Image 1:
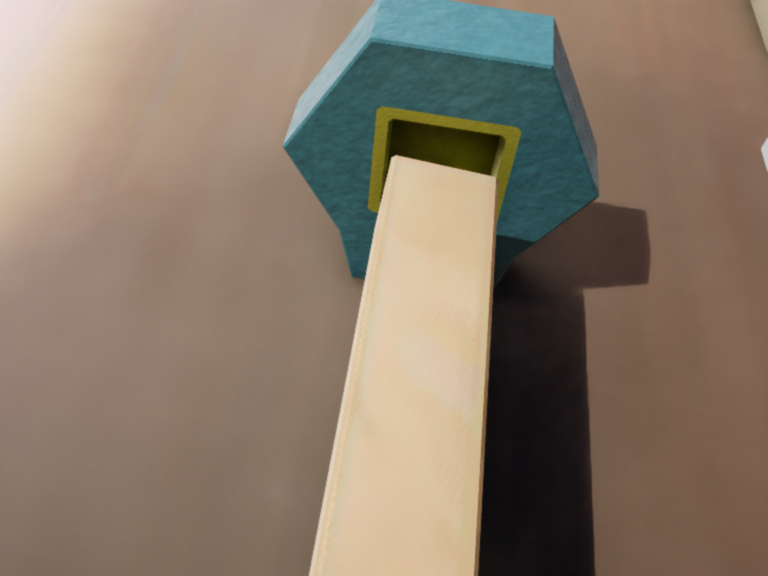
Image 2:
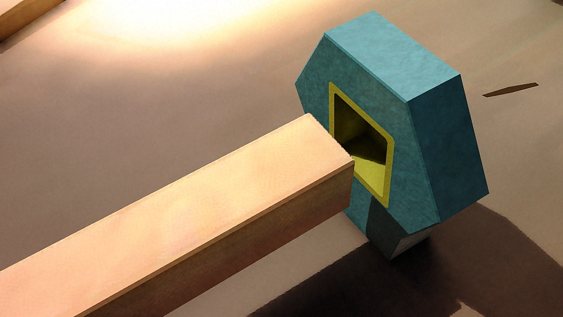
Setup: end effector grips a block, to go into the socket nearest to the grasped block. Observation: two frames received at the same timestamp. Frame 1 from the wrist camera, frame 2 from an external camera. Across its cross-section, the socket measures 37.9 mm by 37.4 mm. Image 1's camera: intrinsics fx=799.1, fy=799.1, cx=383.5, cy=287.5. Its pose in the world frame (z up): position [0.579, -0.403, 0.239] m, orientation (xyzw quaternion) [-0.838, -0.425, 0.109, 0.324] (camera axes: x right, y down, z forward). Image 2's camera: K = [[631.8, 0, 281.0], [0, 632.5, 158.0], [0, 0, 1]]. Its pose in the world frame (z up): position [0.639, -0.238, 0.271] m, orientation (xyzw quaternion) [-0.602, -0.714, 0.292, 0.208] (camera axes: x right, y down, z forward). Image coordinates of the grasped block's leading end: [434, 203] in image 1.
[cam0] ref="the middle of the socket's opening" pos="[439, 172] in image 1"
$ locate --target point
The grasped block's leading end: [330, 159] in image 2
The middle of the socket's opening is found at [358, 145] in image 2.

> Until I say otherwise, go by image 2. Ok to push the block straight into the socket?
No. Twist the block 5° counterclockwise, as seen from its back end. Then guide it straight in.
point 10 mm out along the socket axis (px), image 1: [436, 192]
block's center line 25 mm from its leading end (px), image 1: [427, 261]
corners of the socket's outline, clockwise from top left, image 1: [388, 118], [506, 136], [485, 221], [379, 204]
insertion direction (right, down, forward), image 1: [0.14, -0.75, 0.64]
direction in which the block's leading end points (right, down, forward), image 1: [0.13, -0.76, 0.64]
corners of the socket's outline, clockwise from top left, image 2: [334, 91], [387, 140], [382, 198], [334, 149]
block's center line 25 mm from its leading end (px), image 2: [283, 185]
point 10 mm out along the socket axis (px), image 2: [340, 155]
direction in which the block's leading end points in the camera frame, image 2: [0.83, -0.44, 0.33]
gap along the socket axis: 15.5 mm
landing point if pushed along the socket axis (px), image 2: [358, 144]
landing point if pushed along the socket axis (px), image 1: [439, 171]
